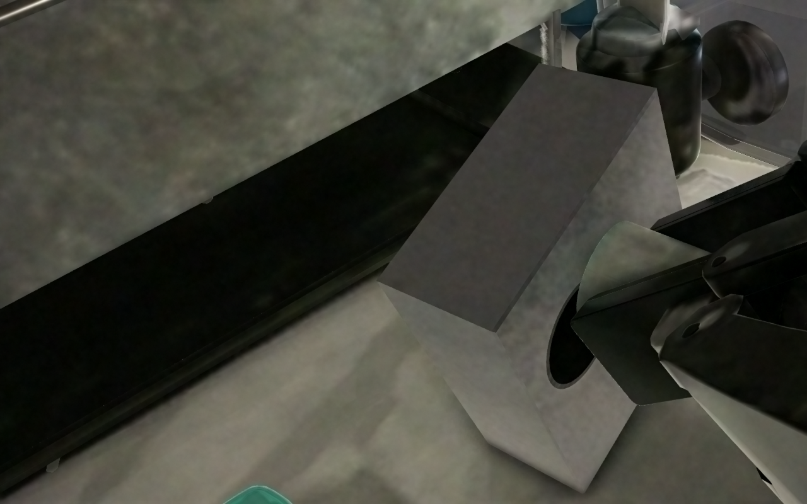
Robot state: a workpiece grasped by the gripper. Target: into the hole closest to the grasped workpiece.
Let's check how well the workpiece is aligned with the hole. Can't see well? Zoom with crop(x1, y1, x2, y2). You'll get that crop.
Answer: crop(390, 10, 800, 420)
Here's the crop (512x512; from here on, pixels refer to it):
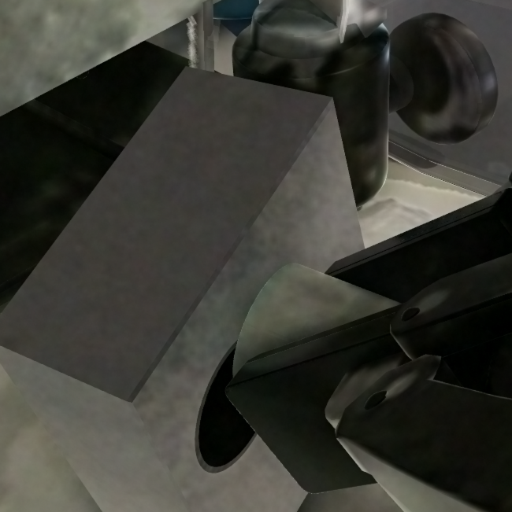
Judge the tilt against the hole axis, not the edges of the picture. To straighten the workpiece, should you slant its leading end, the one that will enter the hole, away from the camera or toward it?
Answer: away
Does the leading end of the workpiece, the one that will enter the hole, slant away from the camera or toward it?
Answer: toward
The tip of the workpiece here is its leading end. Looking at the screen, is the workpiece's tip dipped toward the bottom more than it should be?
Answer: No
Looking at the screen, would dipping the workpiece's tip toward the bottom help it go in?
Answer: Yes
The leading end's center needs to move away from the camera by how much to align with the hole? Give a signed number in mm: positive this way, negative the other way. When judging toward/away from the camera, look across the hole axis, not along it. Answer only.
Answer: +10.4
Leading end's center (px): (270, 329)
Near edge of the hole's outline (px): (208, 391)
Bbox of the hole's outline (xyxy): [199, 334, 276, 466]
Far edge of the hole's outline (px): (266, 409)
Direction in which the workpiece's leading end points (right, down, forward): [-0.76, -0.35, 0.54]
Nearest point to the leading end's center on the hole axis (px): (265, 412)
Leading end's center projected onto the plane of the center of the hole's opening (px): (241, 319)
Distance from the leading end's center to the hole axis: 16.7 mm
